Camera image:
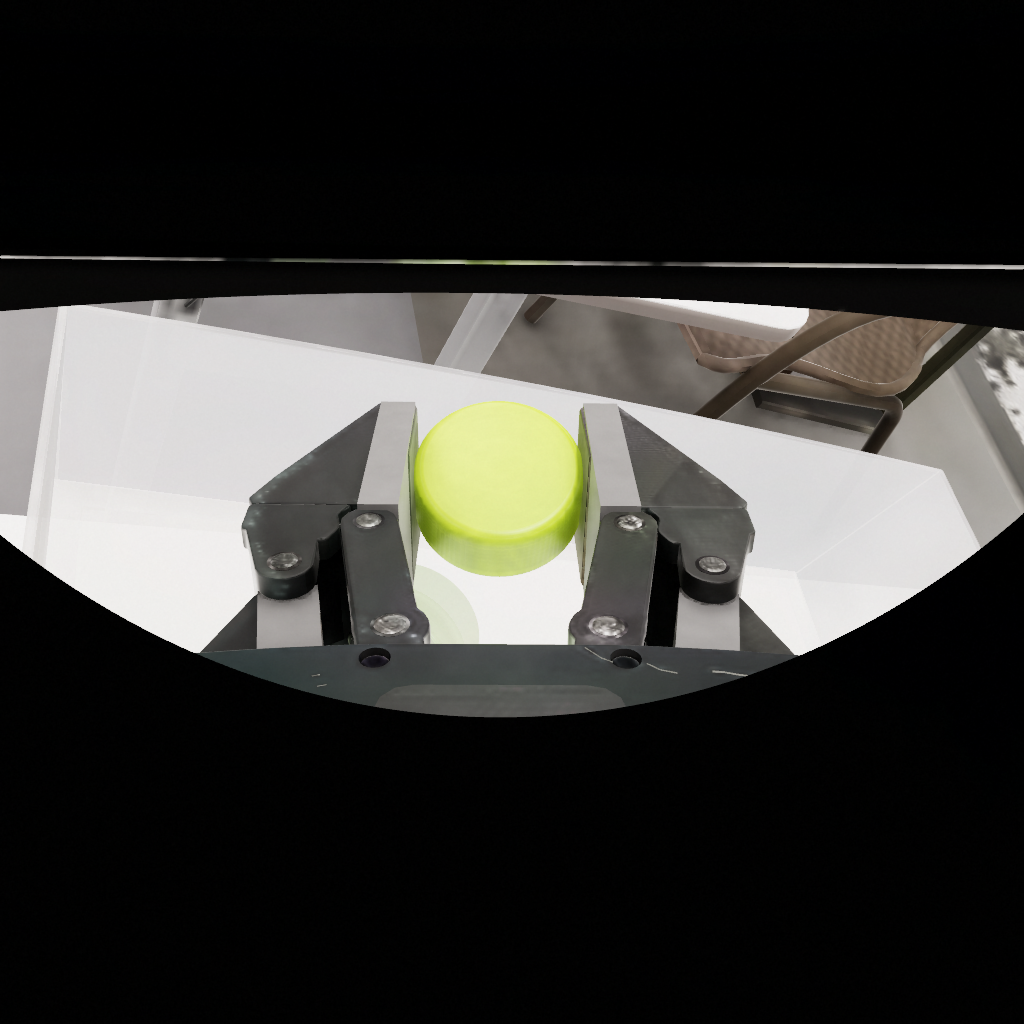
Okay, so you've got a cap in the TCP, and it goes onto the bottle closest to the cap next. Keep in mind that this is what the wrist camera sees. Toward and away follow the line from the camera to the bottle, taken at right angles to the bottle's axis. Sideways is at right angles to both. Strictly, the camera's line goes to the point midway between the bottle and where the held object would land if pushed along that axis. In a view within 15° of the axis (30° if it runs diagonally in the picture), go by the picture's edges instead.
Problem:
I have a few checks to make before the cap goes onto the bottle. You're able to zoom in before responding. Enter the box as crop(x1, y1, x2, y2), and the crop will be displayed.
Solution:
crop(250, 360, 620, 730)
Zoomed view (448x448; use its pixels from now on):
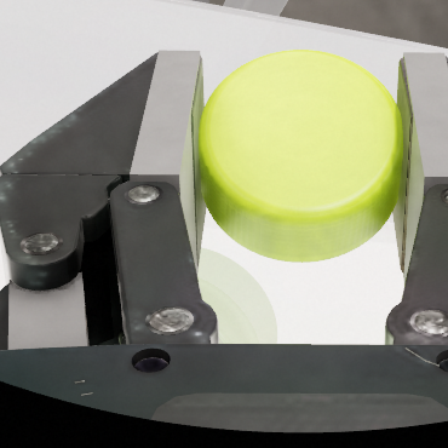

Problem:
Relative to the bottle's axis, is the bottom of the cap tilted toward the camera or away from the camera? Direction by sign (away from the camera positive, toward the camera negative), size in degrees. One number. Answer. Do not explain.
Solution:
17

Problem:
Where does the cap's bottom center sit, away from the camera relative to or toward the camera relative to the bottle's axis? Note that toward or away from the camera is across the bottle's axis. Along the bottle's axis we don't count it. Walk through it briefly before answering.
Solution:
Bottom at (300, 173), bottle at (200, 317)
Gap along the axis ≈ 21.4 mm
Pushed straight on, it lands at (247, 248)
Its miss has a component of 82.8 px away from the camera
Scale that way ≈ 5.05 px/mm
Offset = 82.8 / 5.05 = 16.4 mm
Answer: away

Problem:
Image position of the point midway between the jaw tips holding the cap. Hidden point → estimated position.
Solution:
(301, 133)

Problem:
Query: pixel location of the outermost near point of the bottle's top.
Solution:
(158, 376)

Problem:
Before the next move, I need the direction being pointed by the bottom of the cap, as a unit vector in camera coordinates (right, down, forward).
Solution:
[-0.02, 0.52, 0.86]

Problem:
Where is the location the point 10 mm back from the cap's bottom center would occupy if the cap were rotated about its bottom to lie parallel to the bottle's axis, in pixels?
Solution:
(329, 134)
